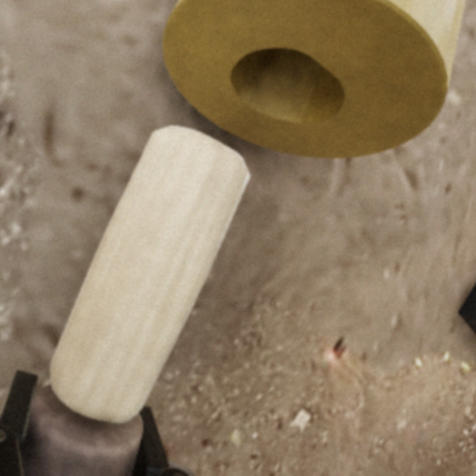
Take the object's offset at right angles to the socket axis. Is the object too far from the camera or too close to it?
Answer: Too far from the camera, by 4 mm.

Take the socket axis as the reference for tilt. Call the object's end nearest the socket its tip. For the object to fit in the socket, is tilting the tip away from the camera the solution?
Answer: Yes

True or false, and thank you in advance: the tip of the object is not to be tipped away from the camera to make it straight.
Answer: False

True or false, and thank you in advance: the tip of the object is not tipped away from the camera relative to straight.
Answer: True

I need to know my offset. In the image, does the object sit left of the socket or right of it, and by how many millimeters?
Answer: Left of it, 20 mm

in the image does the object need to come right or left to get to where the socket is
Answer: right
